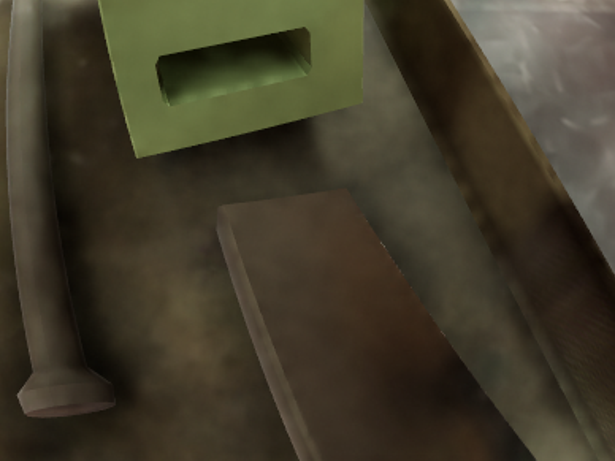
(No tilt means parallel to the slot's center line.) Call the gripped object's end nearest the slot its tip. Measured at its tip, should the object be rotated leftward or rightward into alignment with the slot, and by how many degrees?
Leftward, 2°
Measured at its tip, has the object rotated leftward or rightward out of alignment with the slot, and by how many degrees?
Rightward, 2°
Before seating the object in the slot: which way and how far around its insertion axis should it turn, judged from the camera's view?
counterclockwise 12°
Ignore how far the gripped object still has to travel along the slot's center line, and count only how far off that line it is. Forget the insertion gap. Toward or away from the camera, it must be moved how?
Toward the camera
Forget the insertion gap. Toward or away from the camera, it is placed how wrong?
Too far away from the camera
